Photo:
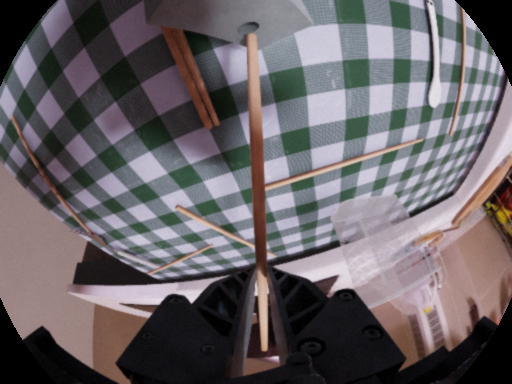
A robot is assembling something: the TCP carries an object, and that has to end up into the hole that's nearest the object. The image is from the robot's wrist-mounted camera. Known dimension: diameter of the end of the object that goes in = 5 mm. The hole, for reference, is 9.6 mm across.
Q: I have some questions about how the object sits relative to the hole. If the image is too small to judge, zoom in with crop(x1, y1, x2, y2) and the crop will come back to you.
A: crop(210, 0, 310, 100)
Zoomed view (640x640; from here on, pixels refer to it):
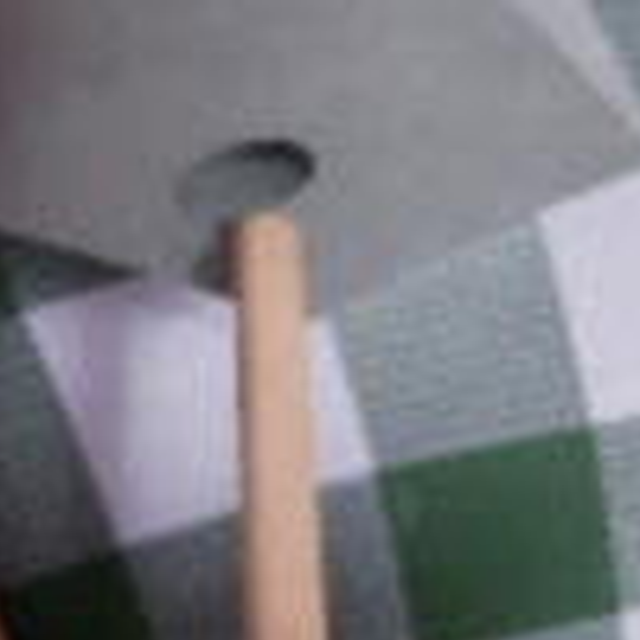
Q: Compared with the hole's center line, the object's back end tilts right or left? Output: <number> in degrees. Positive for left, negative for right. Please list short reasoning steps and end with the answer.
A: Leading end at (264, 219)
30 mm back along its center line: (284, 624)
If it were straight, that would be at (397, 599)
The difference has a component of 116.9 px left
At about 15.68 px/mm, that's 116.9 / 15.68 = 7.5 mm
Its back end leans asin(7.5 / 30) = 14° that way, so its leading end points right
Answer: 14
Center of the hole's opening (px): (244, 181)
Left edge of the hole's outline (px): (175, 203)
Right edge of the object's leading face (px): (297, 216)
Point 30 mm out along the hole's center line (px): (378, 558)
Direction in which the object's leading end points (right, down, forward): [-0.04, -0.93, -0.35]
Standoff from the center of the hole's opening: 2.5 mm
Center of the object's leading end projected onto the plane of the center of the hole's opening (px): (254, 193)
